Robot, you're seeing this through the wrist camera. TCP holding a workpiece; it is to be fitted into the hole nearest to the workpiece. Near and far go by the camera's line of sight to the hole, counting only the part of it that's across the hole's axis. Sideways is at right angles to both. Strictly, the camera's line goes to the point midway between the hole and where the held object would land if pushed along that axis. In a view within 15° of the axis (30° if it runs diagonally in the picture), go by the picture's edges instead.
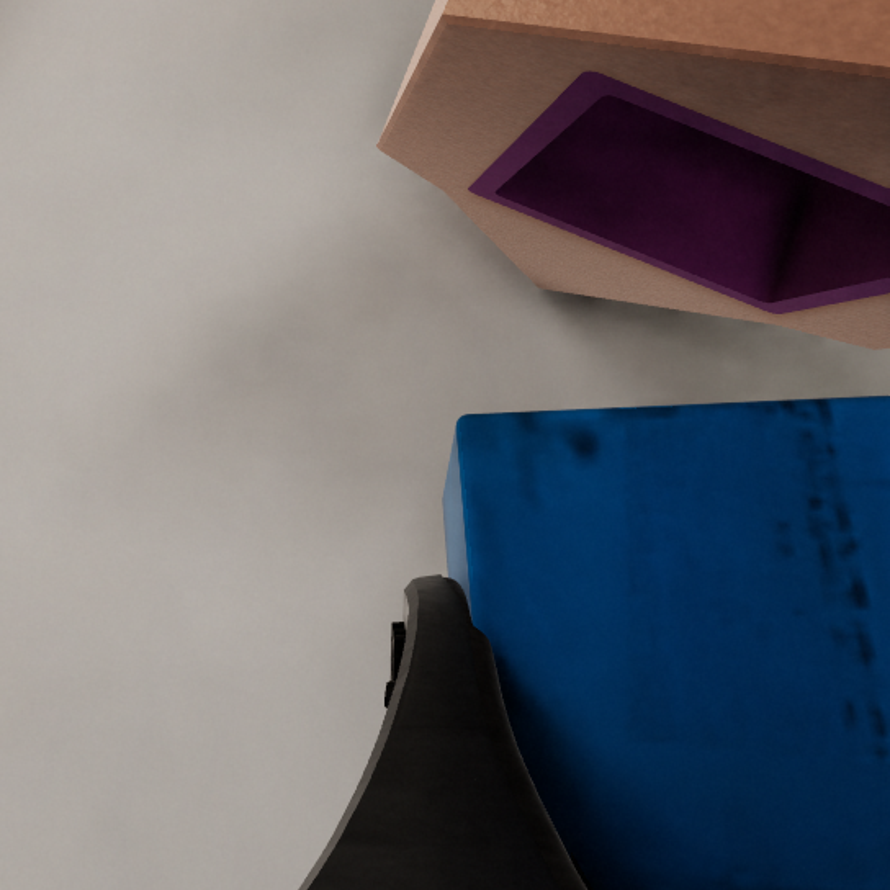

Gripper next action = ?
Swing the workpiece's tail end 25.9 deg left and 7.4 deg away from the camera, pivoting on its leading end. Twist it 12.5 deg clockwise, as seen from its tail end. Move the workpiece 2 mm left and 5 mm away from the camera. Then guide it straight in.

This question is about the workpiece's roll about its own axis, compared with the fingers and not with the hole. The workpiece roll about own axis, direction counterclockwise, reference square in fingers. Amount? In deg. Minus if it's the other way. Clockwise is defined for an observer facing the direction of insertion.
6.5

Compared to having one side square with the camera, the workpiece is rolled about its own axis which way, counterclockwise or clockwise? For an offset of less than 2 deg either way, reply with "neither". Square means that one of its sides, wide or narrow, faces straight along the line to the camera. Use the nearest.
clockwise
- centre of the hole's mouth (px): (700, 217)
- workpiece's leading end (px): (632, 452)
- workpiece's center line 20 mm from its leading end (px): (657, 611)
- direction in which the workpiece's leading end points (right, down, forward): [-0.01, -0.93, 0.36]
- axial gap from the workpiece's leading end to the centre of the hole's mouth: 35 mm
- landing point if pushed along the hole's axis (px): (721, 208)
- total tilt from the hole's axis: 26.9 deg
